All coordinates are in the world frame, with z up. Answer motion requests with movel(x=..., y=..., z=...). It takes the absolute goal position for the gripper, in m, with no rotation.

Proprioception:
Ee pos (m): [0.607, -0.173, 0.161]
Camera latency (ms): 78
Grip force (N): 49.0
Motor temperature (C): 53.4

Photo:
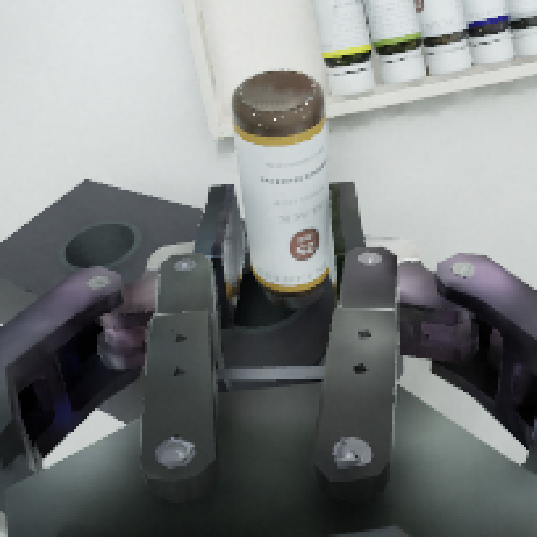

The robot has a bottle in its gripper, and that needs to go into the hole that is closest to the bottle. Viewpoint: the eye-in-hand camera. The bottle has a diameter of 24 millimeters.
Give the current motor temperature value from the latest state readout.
53.4 C
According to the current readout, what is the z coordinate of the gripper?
0.161
